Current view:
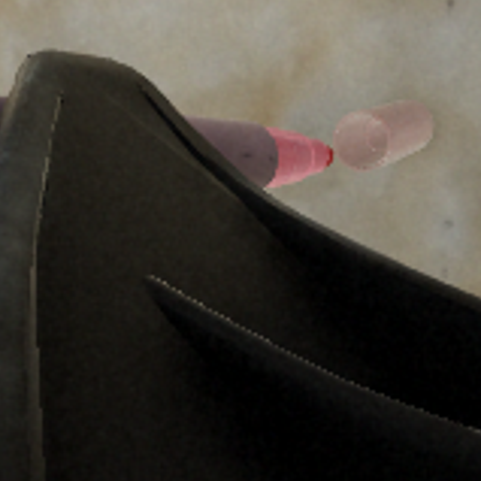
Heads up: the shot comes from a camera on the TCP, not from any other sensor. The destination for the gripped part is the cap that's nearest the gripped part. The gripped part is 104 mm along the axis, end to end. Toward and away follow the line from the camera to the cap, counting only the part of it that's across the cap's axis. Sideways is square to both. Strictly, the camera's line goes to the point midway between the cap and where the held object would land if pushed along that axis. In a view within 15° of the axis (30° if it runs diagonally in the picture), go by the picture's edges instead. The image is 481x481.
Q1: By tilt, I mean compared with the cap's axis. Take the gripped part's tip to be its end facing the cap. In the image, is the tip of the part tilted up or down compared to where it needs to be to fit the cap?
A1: down
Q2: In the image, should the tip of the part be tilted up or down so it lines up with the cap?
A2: up
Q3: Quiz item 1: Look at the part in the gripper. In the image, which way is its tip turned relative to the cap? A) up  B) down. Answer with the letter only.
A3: B
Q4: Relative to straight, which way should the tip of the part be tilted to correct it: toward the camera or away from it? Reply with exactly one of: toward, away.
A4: away
